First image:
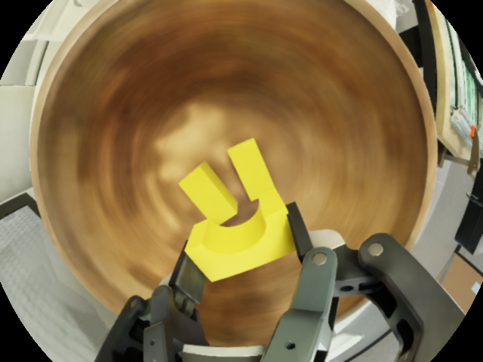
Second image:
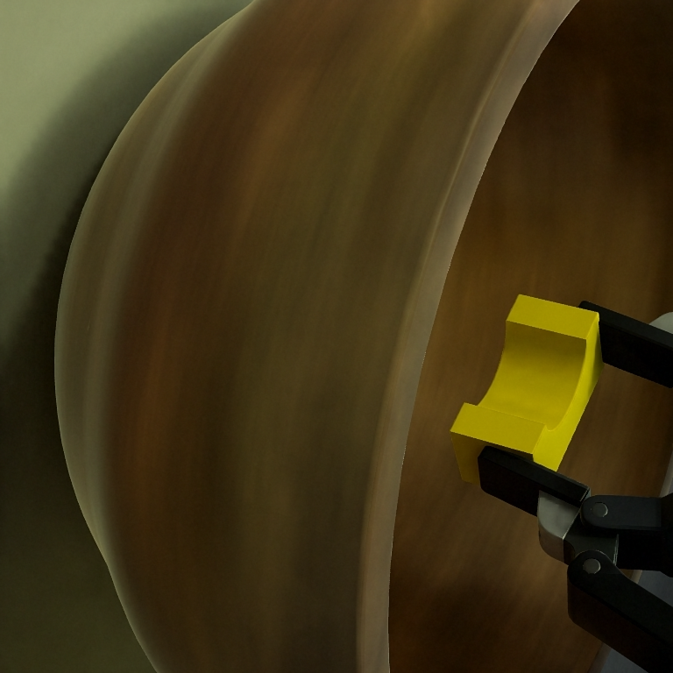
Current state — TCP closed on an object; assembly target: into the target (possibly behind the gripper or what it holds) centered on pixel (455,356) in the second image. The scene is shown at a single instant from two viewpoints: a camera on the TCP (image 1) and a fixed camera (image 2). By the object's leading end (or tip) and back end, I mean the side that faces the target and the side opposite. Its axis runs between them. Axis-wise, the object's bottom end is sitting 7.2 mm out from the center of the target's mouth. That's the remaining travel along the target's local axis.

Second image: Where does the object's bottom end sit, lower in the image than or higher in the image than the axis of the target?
Lower
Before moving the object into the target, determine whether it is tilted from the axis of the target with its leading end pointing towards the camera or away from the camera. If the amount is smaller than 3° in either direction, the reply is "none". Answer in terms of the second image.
none
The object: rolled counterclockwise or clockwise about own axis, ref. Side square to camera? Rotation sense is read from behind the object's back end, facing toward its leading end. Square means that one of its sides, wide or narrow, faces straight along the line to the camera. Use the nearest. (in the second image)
Clockwise
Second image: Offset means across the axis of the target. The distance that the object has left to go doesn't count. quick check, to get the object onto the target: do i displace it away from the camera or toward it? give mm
toward the camera, 18.8 mm
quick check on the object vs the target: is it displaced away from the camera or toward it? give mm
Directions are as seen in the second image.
away from the camera, 18.8 mm
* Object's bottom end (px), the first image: (242, 224)
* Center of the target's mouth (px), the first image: (223, 199)
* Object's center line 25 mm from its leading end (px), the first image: (244, 247)
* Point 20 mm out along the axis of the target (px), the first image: (220, 212)
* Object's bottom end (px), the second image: (490, 386)
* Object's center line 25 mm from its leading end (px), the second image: (559, 404)
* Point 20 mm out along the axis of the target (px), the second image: (511, 370)
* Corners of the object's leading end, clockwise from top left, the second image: (518, 293), (527, 346), (461, 480), (448, 430)
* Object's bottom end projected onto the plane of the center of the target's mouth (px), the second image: (470, 381)
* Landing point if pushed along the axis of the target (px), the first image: (242, 219)
